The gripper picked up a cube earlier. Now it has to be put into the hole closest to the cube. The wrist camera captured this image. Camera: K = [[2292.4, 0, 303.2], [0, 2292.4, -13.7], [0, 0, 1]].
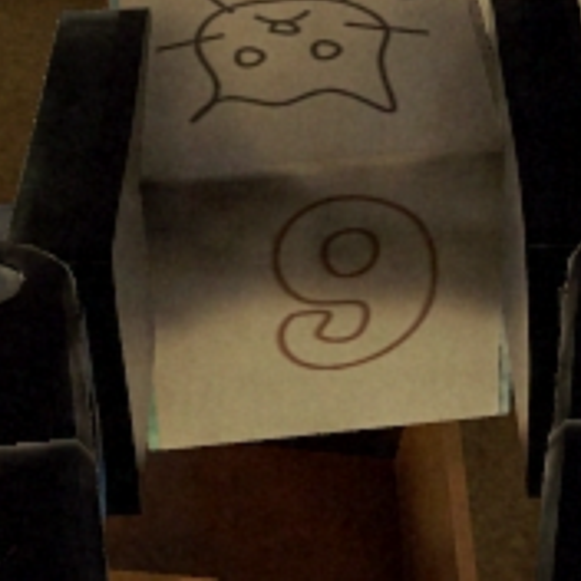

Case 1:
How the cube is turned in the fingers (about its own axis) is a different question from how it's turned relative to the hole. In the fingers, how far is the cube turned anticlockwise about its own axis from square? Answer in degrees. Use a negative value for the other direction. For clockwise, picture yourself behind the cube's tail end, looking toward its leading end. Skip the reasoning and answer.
5

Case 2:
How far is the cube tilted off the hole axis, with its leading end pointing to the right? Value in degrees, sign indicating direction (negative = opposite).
13

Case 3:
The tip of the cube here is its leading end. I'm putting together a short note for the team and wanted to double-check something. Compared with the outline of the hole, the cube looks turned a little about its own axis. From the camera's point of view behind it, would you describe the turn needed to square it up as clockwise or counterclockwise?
Clockwise

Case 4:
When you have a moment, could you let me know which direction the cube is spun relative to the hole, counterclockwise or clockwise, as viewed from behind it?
Counterclockwise

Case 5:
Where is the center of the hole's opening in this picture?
(278, 446)

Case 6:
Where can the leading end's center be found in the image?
(310, 309)

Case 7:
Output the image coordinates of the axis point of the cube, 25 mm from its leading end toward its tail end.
(300, 86)

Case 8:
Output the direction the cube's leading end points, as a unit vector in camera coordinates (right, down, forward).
[0.03, 0.80, 0.60]

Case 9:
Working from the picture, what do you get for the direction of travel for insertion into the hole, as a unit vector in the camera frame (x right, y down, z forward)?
[-0.19, 0.78, 0.60]

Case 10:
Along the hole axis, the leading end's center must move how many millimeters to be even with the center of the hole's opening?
17.7 mm

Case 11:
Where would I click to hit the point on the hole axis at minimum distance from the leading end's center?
(316, 310)

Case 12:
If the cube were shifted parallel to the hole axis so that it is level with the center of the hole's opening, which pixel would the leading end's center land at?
(273, 444)
